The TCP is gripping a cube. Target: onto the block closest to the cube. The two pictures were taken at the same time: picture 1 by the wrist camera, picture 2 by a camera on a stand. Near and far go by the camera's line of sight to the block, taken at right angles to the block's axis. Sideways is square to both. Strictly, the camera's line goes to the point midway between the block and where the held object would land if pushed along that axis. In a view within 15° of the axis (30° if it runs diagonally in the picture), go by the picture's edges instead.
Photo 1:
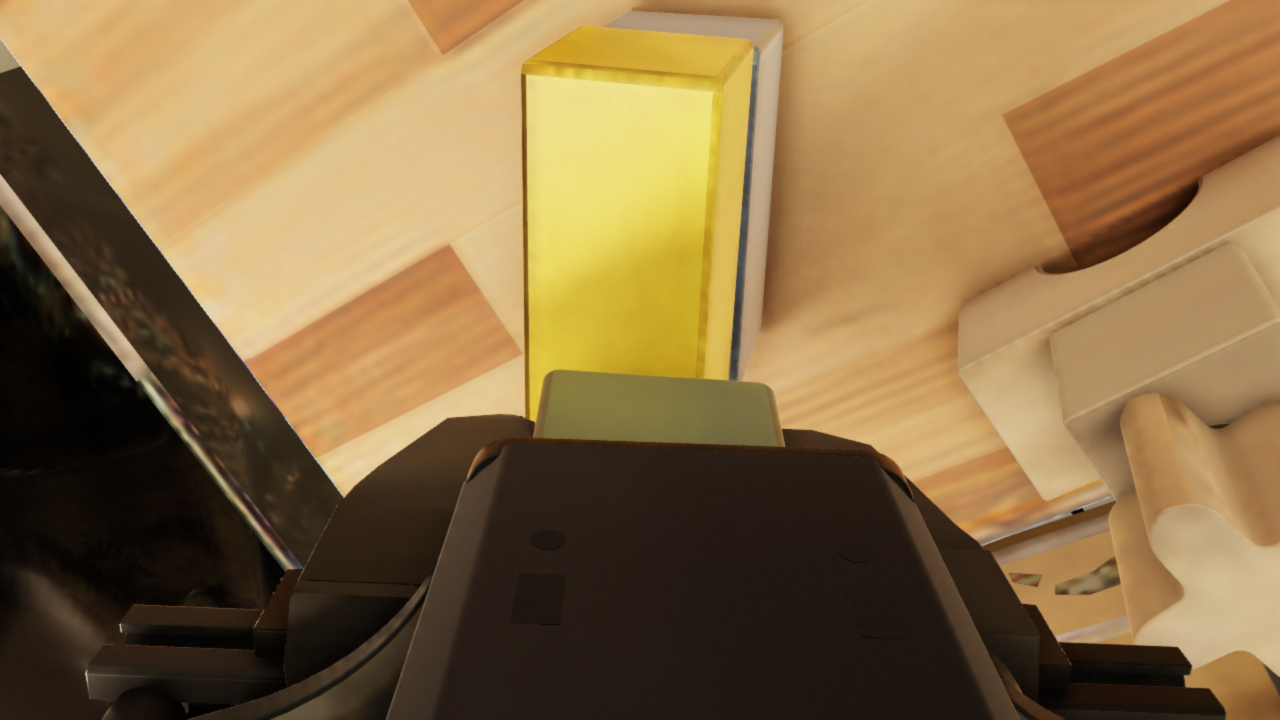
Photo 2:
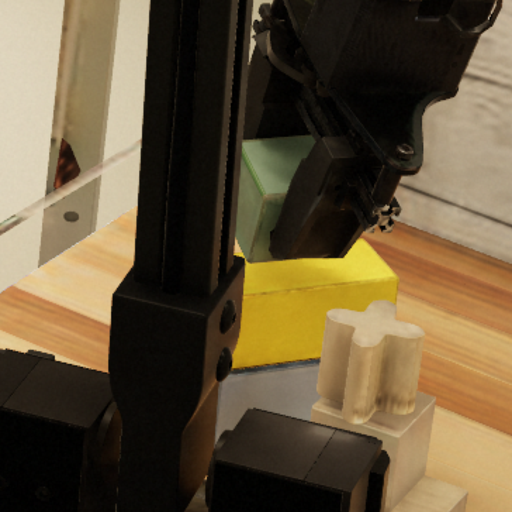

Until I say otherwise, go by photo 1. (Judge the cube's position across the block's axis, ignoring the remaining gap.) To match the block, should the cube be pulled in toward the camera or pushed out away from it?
Pulled in
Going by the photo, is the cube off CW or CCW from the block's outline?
It's off 2.5° CW.
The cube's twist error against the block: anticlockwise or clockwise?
The twist error is clockwise.
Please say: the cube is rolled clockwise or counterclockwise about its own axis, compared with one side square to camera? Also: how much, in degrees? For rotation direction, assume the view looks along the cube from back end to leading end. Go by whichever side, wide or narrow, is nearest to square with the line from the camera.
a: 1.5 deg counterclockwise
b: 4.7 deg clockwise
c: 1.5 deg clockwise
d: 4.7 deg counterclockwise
b
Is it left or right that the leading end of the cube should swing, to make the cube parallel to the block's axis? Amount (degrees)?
Right, 13.1 deg
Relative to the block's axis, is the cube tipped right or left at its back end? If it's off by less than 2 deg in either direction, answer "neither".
Right
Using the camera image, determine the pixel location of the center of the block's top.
(612, 279)
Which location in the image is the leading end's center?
(650, 467)
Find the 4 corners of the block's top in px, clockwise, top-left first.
(515, 61), (722, 79), (697, 470), (522, 441)
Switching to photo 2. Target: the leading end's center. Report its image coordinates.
(274, 232)
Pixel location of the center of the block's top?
(300, 266)
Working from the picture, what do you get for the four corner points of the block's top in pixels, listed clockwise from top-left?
(200, 255), (364, 236), (401, 277), (234, 297)
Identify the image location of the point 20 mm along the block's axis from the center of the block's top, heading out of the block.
(307, 213)
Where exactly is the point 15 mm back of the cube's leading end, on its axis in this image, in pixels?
(283, 197)
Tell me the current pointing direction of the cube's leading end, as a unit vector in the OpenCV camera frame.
[-0.17, 0.74, 0.64]
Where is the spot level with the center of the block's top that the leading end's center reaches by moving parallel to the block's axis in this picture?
(267, 289)
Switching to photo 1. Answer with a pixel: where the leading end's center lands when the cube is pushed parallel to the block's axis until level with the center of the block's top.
(685, 395)
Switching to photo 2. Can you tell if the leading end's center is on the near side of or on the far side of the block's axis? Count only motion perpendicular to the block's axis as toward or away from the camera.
Near side
